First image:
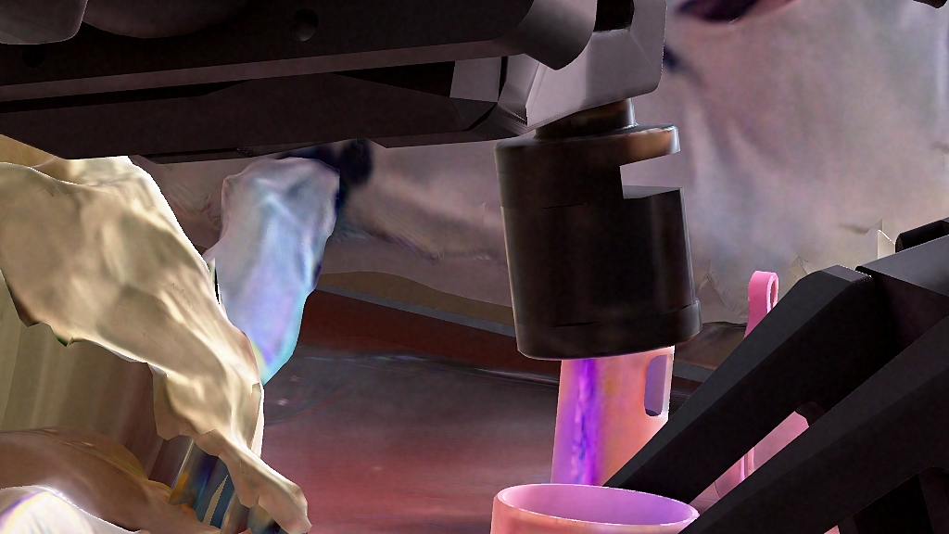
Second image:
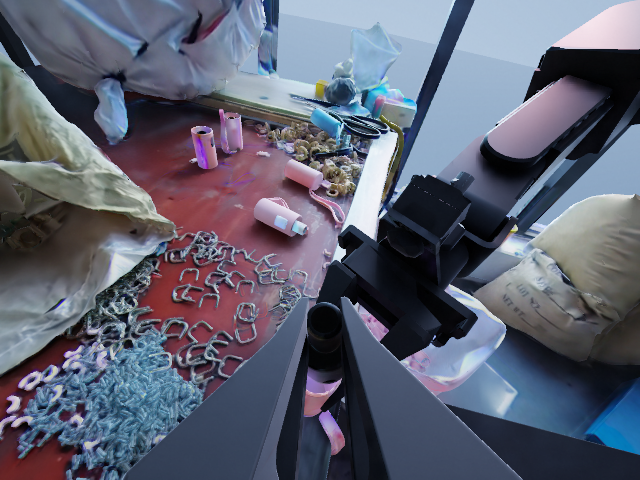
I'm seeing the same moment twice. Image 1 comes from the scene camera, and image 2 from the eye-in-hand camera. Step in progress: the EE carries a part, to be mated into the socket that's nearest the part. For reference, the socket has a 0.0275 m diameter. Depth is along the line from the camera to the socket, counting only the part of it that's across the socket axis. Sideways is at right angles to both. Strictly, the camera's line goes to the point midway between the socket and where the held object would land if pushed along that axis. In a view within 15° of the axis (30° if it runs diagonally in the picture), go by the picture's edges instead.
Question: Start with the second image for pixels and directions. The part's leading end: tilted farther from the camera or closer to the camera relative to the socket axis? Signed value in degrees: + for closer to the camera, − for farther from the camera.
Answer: -10
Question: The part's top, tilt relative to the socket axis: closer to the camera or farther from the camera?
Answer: closer
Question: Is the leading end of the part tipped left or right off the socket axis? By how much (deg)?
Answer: 6° right
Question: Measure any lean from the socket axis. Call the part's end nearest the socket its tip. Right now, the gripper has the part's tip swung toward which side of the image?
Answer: Right
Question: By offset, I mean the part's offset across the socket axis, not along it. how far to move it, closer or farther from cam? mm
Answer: farther, 1 mm
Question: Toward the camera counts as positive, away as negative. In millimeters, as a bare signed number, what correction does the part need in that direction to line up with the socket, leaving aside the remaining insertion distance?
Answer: -1
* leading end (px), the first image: [610, 343]
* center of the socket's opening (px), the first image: [597, 504]
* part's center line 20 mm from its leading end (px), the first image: [594, 209]
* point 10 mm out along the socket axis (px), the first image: [603, 438]
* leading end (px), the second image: [325, 355]
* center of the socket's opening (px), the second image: [318, 367]
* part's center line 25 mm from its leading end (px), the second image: [325, 341]
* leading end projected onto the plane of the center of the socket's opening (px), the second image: [319, 371]
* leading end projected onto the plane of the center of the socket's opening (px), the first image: [595, 506]
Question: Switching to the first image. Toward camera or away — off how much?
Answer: 2 mm toward the camera.
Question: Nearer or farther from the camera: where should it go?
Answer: farther
